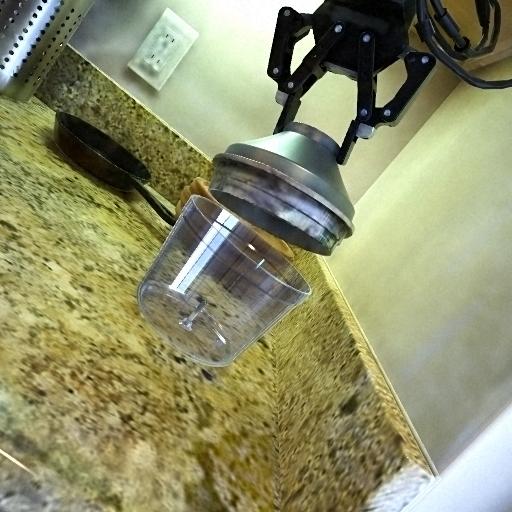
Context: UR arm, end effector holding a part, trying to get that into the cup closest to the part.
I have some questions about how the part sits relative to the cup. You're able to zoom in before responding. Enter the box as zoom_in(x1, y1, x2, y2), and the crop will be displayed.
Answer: zoom_in(130, 80, 400, 350)
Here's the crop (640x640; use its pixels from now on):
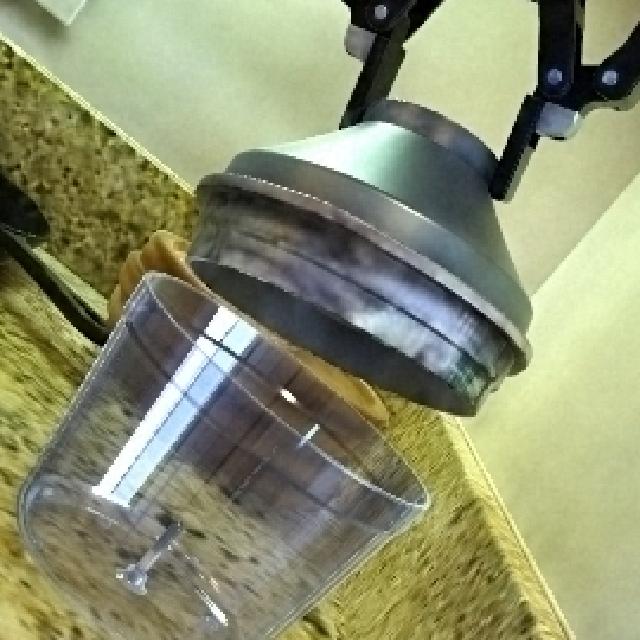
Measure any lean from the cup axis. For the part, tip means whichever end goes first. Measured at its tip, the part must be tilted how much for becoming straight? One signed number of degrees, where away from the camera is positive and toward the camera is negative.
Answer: +15°
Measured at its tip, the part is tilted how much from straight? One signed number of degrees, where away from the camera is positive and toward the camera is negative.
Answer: -15°
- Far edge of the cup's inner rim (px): (307, 367)
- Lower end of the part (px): (328, 340)
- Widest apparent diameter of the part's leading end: 330 px
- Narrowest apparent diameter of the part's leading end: 46 px
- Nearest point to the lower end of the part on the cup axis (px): (329, 341)
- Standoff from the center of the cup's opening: 22.5 mm
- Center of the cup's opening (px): (291, 387)
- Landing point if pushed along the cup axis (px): (290, 387)
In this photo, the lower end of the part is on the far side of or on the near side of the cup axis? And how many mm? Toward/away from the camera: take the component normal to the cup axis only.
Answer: Hard to tell from this view: probably between 8.0 mm to the near side and 15.0 mm to the far side. A closer look or another angle would help.
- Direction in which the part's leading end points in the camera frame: [-0.47, 0.88, -0.07]
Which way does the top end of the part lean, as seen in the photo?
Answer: Left
